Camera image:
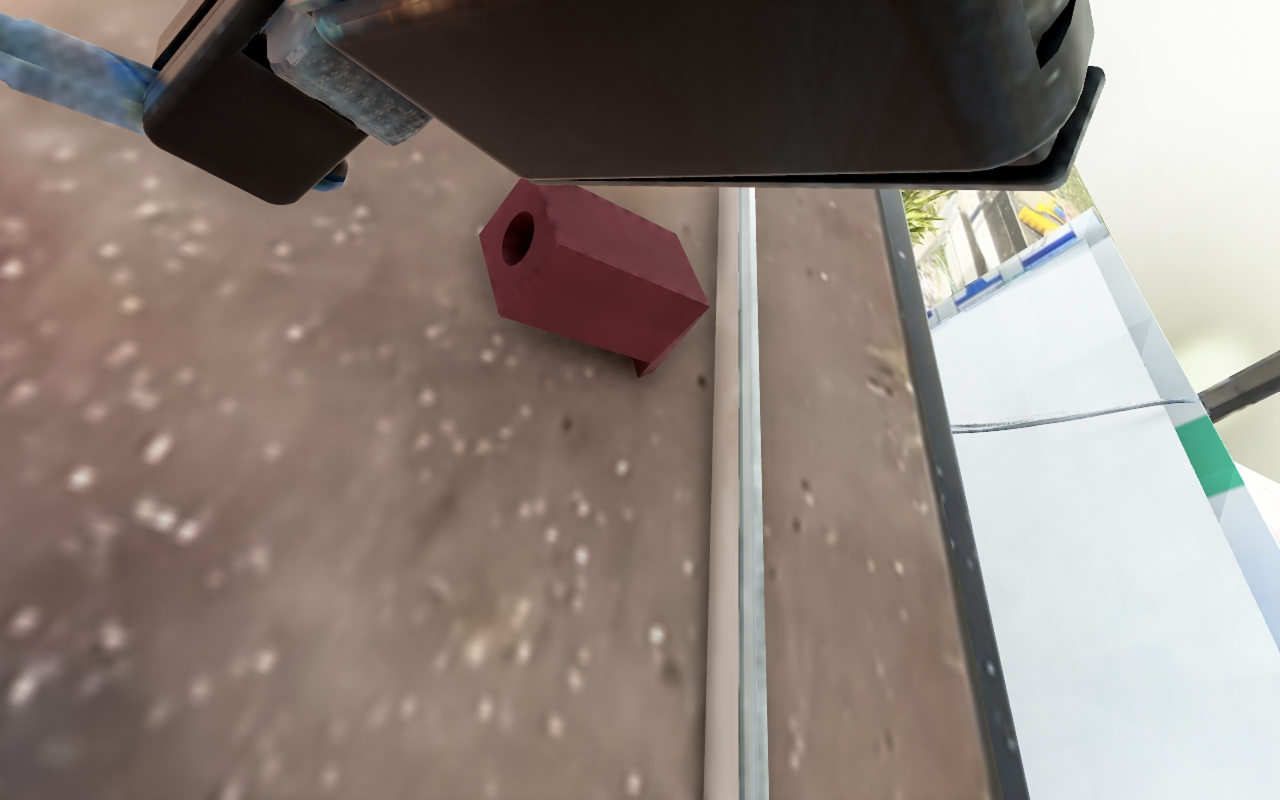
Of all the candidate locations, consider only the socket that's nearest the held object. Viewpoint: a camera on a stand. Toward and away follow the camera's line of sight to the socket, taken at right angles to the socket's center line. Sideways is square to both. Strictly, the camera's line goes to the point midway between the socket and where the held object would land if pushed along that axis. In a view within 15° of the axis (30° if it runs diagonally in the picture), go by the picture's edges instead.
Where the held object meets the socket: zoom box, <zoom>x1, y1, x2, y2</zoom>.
<zoom>250, 60, 550, 360</zoom>
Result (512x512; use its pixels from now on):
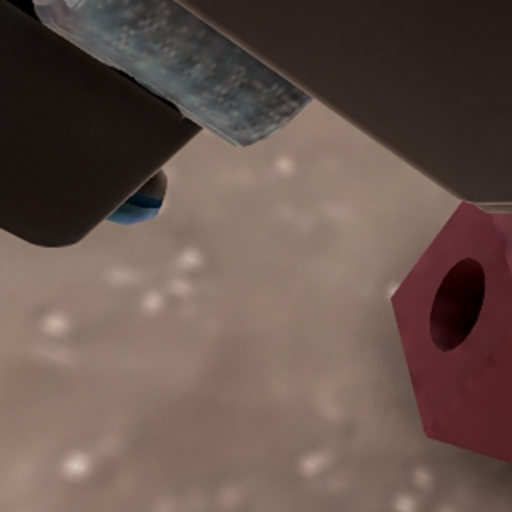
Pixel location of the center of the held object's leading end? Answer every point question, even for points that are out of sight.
(157, 195)
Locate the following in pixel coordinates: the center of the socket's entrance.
(456, 304)
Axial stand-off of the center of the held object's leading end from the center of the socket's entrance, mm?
32.8 mm
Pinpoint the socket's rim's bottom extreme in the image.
(440, 350)
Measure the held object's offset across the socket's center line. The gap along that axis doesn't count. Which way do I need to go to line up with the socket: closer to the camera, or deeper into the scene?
Closer to the camera.
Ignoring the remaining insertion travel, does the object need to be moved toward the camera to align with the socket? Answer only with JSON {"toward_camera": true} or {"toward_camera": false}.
{"toward_camera": true}
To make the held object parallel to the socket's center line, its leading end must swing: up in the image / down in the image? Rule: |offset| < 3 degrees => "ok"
ok
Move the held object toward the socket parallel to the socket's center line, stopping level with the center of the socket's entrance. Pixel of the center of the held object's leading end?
(446, 310)
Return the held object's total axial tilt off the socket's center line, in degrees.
1
